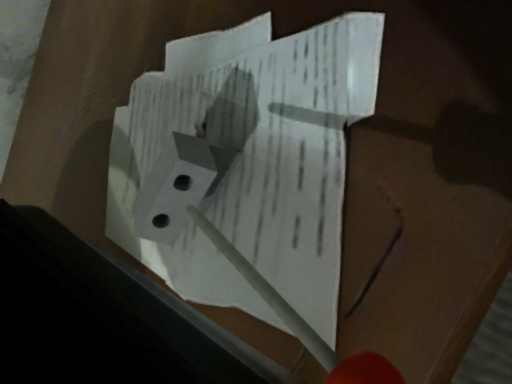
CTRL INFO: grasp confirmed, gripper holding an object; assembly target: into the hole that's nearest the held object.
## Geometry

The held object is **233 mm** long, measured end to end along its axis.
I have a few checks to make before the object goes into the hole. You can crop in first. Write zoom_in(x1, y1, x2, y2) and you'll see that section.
zoom_in(130, 170, 250, 290)
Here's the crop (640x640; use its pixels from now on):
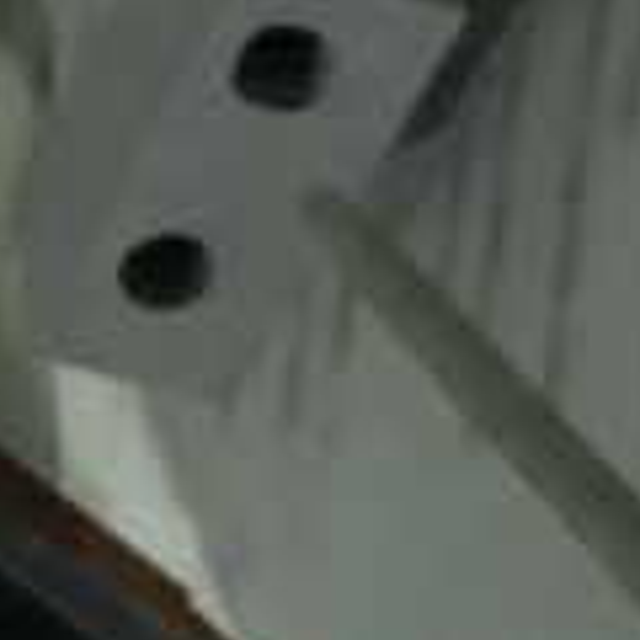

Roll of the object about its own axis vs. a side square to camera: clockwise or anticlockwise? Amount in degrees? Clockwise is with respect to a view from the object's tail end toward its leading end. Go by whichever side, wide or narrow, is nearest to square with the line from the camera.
Can't tell exactly from this view: probably between 23° clockwise and 8° anticlockwise. A closer look or another angle would help.

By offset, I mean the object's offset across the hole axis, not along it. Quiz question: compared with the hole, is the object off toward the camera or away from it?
Toward it

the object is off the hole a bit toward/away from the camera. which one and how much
toward, 5.7 mm

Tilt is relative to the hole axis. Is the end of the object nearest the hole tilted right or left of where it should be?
left

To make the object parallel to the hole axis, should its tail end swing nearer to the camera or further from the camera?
Further
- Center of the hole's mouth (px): [285, 69]
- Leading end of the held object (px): [307, 191]
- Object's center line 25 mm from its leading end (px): [417, 309]
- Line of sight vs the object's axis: 35°
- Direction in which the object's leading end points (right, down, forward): [-0.50, -0.39, 0.77]
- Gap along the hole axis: 28.7 mm
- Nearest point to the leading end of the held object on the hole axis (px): [325, 233]
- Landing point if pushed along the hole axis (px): [268, 27]
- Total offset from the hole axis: 5.7 mm
